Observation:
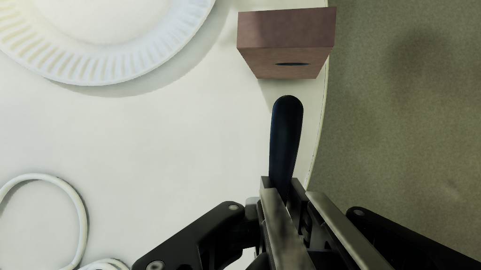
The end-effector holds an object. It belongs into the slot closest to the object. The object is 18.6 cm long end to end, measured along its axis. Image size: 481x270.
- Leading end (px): (289, 95)
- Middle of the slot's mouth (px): (291, 64)
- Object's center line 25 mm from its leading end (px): (285, 132)
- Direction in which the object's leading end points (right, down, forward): [0.06, -0.98, -0.21]
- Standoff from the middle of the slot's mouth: 23 mm
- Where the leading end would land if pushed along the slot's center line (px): (291, 59)
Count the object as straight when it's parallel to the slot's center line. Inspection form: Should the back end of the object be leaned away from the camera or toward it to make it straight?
The back end should be leaned 10° toward the camera.
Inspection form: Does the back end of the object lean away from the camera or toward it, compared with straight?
The back end leans 10° away from the camera.
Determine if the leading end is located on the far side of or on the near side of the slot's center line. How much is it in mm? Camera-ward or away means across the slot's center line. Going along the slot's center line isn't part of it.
Can't tell exactly from this view: somewhere between 15 mm to the near side and 4 mm to the near side. A closer look or another angle would help.
